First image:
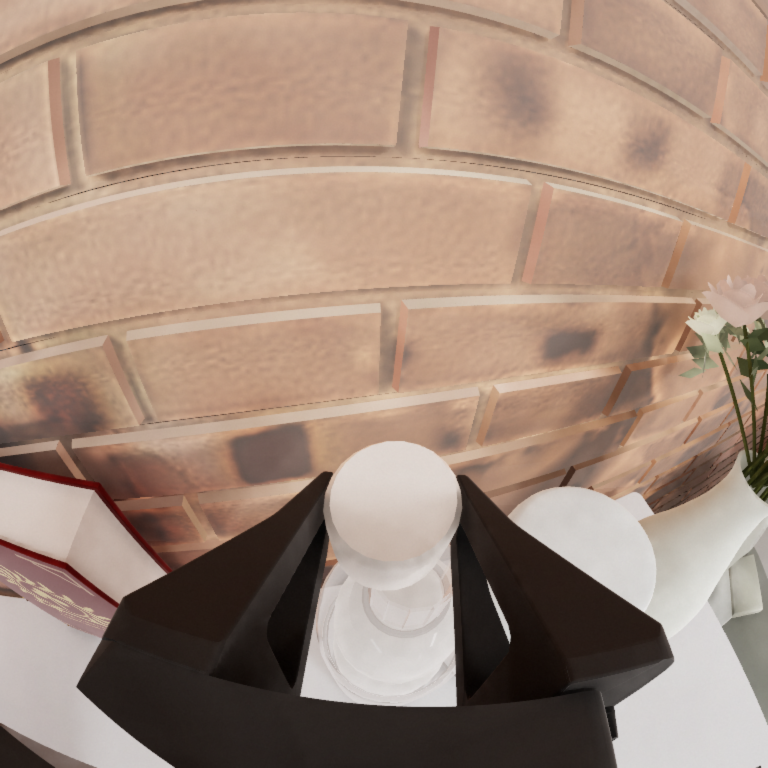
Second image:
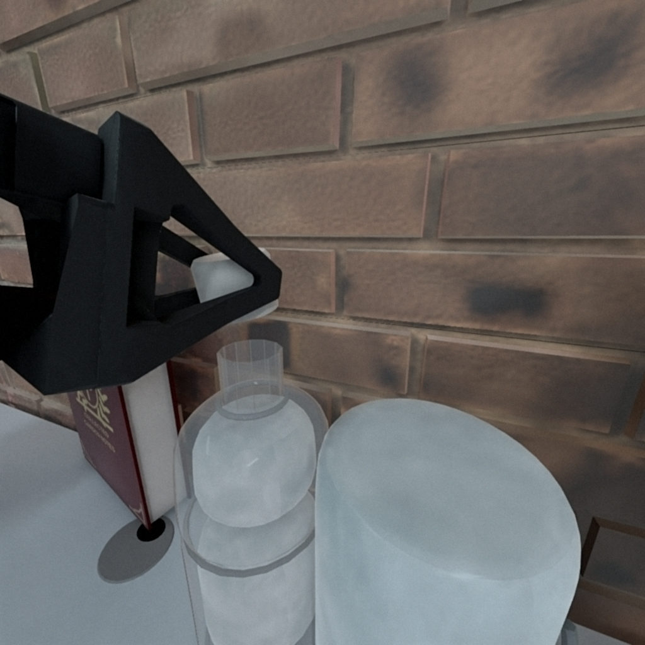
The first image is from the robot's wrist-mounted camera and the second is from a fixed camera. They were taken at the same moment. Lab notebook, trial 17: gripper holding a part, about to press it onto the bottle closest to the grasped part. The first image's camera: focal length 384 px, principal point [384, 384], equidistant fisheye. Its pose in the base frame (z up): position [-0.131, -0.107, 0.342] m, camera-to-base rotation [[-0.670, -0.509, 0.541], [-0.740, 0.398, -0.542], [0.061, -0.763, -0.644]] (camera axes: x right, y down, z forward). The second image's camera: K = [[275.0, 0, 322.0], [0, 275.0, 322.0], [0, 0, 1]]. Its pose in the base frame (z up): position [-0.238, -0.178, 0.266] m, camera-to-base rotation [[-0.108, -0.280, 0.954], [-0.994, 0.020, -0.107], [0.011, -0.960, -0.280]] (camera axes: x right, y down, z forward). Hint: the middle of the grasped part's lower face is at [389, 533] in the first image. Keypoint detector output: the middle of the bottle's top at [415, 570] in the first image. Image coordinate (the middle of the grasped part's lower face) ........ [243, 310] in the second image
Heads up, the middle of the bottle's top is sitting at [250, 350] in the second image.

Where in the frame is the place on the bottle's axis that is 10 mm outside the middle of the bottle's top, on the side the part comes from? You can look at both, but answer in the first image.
[418, 558]
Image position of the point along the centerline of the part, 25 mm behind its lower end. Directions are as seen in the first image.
[392, 504]
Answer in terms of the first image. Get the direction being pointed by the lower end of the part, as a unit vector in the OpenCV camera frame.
[-0.03, 0.64, 0.77]
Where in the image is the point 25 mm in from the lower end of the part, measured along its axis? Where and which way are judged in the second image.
[231, 262]
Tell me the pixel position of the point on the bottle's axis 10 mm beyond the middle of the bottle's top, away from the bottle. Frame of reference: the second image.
[249, 331]
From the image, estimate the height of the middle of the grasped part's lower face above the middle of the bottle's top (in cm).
1.84 cm
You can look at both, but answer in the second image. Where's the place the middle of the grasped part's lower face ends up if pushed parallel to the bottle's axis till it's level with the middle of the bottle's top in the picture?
[245, 342]
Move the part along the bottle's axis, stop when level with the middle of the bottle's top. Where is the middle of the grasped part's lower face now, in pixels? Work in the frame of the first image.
[385, 556]
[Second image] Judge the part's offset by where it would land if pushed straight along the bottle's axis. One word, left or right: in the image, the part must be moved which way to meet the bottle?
right
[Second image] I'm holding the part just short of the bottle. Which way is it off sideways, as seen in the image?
Left.
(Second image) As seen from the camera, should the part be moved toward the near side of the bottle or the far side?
near
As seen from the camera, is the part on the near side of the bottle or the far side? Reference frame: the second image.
far
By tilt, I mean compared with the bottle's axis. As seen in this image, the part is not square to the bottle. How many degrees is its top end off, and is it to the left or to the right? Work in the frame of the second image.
9 degrees, to the left
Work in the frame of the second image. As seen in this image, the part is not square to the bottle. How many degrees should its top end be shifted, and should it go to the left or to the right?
9 degrees, to the right
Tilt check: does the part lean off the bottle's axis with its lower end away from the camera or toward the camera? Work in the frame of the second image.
away
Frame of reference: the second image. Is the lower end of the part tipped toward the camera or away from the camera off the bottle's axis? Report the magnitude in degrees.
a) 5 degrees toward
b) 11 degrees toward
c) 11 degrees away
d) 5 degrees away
d
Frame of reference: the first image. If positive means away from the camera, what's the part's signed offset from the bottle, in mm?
+2.6 mm
